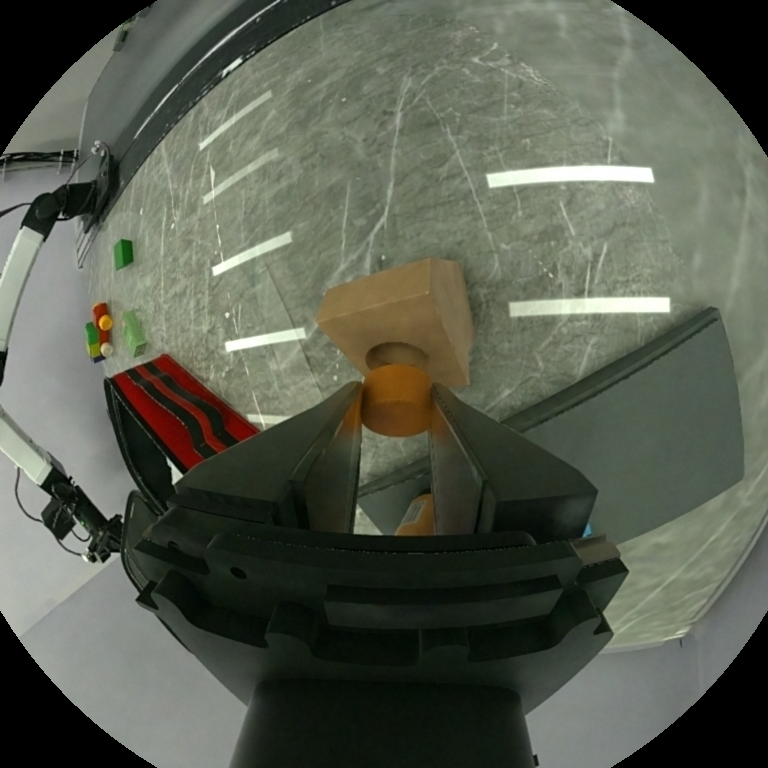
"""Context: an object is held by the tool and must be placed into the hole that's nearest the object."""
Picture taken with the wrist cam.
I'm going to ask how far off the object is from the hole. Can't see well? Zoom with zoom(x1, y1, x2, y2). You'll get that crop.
zoom(310, 290, 470, 450)
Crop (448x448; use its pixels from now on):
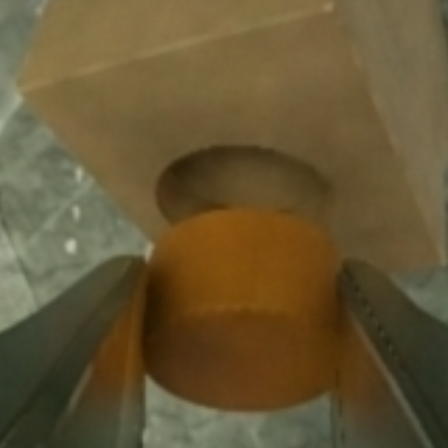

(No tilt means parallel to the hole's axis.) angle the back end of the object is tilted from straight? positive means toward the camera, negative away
+5.8°

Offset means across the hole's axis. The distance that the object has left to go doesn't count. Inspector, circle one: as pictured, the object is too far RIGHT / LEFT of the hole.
Right

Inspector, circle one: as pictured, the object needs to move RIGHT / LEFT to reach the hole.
Left

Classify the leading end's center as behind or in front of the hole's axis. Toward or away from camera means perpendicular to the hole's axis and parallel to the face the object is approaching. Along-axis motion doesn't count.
In front

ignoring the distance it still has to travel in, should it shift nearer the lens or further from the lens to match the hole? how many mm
further from the lens, 6.1 mm

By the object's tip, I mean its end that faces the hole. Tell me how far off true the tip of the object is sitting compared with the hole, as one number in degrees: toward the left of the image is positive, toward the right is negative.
4.2°

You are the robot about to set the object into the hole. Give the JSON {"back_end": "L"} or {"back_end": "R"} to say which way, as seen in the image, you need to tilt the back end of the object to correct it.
{"back_end": "L"}

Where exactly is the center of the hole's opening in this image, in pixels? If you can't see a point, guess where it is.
(246, 204)

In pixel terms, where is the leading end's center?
(247, 273)

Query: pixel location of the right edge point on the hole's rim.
(338, 216)

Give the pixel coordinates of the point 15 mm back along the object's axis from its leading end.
(244, 365)

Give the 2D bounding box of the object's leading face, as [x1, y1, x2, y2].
[147, 208, 346, 327]

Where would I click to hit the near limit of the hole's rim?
(253, 146)

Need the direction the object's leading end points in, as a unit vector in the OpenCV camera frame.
[0.05, -0.80, 0.60]

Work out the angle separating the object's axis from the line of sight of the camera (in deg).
53.5 deg

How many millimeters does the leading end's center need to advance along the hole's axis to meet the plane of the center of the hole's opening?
16.2 mm

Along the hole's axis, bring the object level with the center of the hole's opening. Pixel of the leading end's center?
(257, 182)

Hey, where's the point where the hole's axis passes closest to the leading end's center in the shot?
(235, 293)

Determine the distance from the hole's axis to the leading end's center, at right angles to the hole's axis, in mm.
6.2 mm
